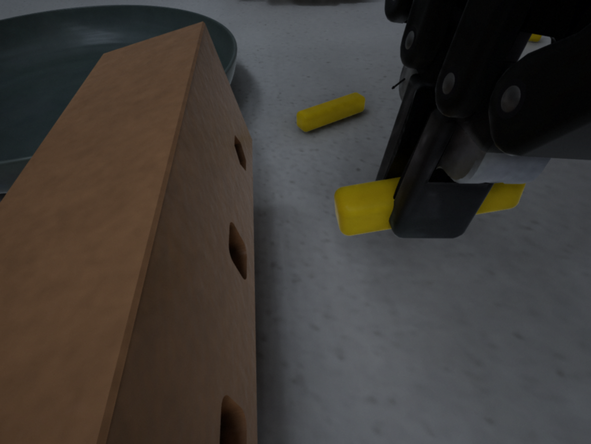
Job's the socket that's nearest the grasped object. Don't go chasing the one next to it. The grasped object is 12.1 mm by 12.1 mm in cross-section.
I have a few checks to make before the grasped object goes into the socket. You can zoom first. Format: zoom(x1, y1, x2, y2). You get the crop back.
zoom(220, 100, 440, 320)
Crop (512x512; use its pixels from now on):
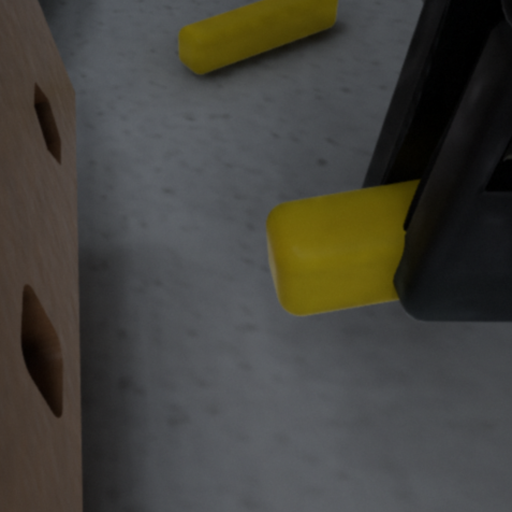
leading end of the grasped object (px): (271, 262)
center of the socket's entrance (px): (43, 350)
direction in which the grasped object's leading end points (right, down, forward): [-0.99, 0.17, 0.02]
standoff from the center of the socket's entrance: 30.6 mm
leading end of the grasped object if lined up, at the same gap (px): (278, 292)
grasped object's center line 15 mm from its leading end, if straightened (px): (389, 233)
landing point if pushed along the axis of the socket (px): (43, 320)

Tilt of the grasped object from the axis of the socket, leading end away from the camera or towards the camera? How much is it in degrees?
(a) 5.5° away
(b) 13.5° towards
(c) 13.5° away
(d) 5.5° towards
d

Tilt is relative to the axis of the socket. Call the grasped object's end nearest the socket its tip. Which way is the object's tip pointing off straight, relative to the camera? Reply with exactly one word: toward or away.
toward

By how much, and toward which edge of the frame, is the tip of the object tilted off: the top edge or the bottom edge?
4.3° toward the top edge

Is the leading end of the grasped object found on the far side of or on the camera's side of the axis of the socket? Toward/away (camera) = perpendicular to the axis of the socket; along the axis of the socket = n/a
far side

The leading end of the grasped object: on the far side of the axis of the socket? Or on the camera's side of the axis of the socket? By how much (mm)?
far side, 3.5 mm
